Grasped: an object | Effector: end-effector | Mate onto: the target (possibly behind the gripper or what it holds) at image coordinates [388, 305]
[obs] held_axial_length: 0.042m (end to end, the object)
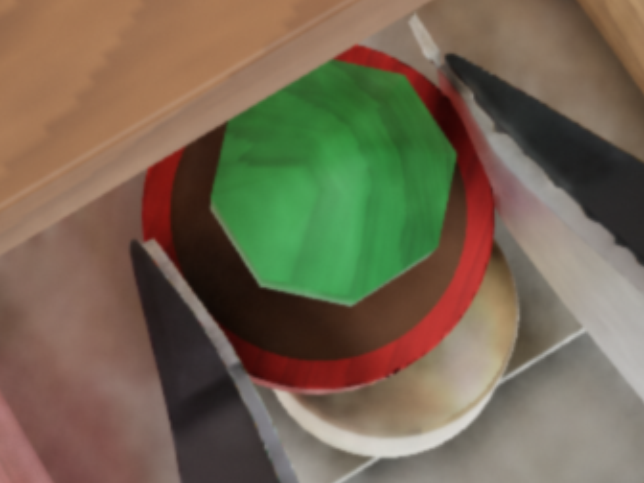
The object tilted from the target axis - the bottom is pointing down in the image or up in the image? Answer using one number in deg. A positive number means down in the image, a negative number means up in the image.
-7
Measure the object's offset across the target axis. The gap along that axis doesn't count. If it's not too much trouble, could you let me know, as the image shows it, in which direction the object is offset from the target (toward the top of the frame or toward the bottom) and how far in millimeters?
Toward the top of the frame, 8.2 mm
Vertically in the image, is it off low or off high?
High
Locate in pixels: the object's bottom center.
[313, 224]
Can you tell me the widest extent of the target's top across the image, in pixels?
259
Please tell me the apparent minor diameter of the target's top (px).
250
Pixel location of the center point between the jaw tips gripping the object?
[294, 177]
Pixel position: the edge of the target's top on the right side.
[518, 304]
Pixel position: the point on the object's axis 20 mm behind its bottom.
[324, 197]
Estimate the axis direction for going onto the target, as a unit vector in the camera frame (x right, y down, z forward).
[0.03, 0.26, 0.96]
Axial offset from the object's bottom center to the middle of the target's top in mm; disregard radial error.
Unclear when looking along the axis: about 0 to 14 mm. A look from the side would help.
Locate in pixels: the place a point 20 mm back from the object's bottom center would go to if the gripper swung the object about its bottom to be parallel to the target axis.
[313, 174]
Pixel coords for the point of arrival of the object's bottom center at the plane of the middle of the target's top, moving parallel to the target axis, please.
[313, 235]
